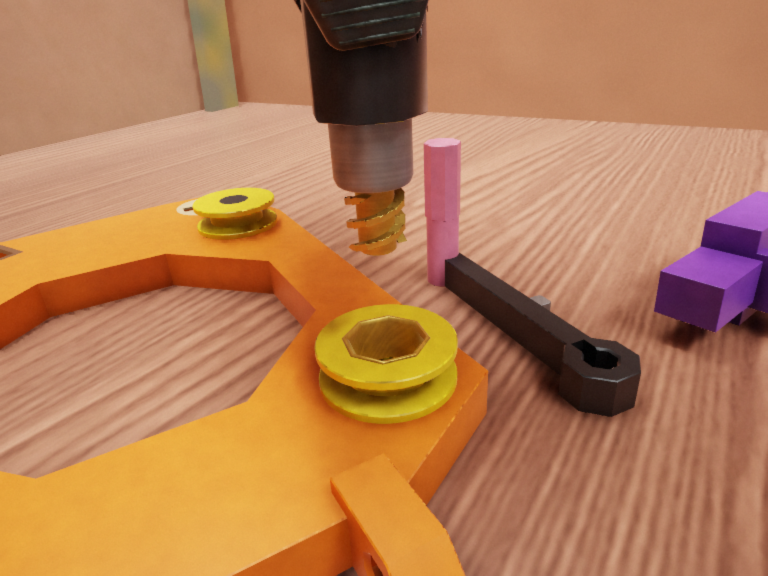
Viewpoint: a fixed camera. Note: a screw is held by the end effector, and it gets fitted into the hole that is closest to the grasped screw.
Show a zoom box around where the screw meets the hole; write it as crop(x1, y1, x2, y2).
crop(140, 10, 600, 470)
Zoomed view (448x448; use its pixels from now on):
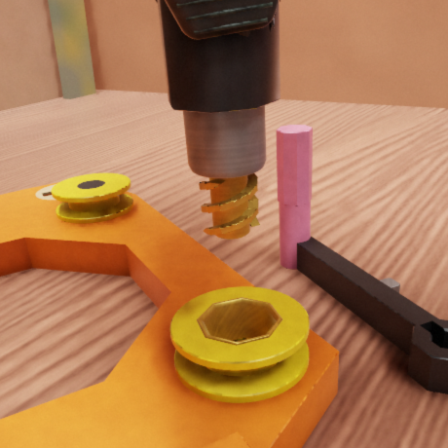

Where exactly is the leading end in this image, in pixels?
[231, 232]

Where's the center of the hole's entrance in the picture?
[239, 318]

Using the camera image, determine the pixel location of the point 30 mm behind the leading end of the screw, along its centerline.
[222, 88]

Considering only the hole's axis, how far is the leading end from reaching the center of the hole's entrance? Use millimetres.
24.4 mm

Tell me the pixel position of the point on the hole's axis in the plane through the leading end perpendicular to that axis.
[233, 226]

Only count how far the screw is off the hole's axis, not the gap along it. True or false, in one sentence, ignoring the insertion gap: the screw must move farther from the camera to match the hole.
True, it must move farther from the camera.

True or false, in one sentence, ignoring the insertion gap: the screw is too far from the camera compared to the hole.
False, it is not too far from the camera.

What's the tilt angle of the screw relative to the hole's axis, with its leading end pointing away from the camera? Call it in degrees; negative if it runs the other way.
0.6

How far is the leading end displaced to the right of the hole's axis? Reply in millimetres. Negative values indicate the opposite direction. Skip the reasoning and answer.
-0.4

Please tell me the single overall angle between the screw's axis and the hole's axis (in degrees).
0.6 degrees
